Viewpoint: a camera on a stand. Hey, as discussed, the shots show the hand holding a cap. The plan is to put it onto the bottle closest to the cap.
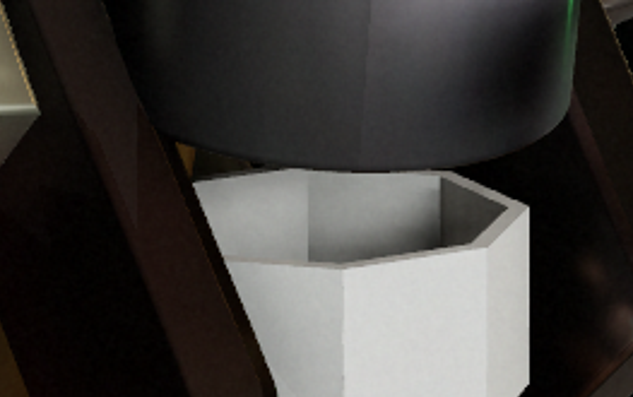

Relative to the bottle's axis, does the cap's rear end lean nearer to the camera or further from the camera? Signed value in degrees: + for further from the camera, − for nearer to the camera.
-6
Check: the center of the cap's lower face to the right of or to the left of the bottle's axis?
right
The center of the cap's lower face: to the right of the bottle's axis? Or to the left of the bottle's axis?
right
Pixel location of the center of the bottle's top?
(323, 212)
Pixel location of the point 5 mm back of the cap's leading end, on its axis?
(335, 23)
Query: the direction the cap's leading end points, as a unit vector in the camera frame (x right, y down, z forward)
[-0.07, 0.90, 0.42]
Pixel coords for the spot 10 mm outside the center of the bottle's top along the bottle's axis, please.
(321, 79)
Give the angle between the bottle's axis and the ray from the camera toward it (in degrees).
75°
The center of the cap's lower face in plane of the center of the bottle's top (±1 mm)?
no
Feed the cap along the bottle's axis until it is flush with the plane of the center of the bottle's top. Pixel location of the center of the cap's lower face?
(332, 213)
